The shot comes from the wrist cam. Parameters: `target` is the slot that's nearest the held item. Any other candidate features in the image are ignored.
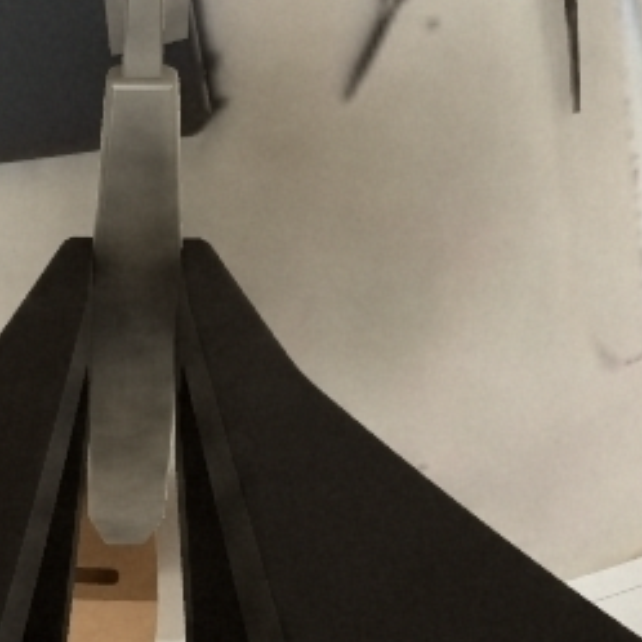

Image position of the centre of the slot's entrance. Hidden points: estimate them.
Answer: (81, 575)
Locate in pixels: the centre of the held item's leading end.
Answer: (125, 538)
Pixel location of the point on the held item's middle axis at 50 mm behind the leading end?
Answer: (131, 378)
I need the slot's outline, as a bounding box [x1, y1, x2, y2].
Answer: [44, 566, 119, 584]
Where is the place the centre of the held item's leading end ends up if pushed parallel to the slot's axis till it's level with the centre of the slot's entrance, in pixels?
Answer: (123, 578)
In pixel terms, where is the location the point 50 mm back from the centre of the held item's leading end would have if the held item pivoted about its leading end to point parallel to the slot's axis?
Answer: (134, 299)
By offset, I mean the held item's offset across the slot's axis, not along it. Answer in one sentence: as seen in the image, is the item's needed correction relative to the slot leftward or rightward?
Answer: Its needed correction is leftward.
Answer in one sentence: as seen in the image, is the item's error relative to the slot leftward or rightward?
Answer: Its error is rightward.
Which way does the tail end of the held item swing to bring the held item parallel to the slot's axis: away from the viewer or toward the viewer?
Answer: Away
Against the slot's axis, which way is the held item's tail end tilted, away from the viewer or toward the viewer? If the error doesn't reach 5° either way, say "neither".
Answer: Toward
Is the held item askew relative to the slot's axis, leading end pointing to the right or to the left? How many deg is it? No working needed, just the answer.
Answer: Right, 1°
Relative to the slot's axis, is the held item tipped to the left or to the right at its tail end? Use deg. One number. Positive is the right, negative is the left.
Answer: -1
